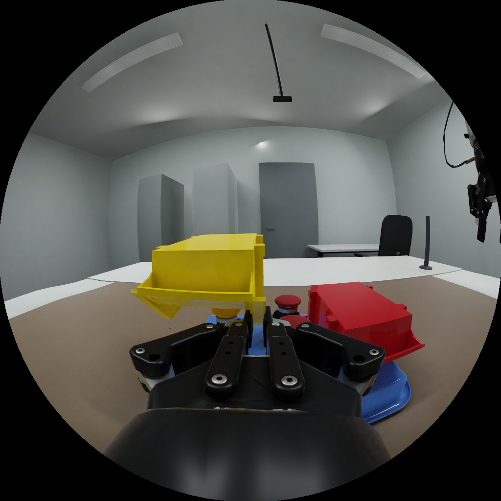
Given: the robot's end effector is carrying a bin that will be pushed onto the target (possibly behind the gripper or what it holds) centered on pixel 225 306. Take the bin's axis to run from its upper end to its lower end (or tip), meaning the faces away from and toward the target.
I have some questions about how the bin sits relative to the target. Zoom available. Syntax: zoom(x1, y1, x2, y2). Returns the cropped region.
zoom(150, 210, 290, 350)
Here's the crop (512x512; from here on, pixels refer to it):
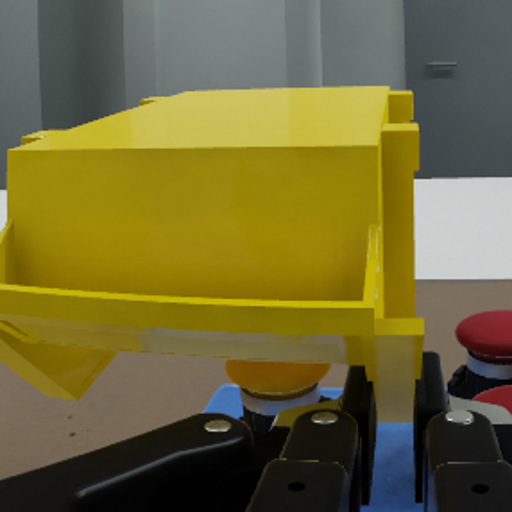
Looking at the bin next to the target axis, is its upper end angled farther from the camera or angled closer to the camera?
closer
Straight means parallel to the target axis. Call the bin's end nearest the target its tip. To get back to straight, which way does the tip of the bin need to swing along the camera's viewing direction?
Toward the camera
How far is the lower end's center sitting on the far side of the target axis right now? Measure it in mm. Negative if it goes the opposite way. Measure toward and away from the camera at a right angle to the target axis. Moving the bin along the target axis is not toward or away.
7.1
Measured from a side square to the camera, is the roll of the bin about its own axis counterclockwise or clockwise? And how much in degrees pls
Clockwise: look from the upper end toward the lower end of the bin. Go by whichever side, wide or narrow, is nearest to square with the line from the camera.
14° clockwise
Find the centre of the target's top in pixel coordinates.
[276, 354]
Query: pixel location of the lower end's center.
[266, 311]
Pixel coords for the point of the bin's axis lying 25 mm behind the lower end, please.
[261, 248]
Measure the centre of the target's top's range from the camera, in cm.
23.9 cm
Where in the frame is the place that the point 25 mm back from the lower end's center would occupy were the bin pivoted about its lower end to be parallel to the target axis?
[261, 247]
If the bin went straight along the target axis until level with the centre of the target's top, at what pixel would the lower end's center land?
[269, 347]
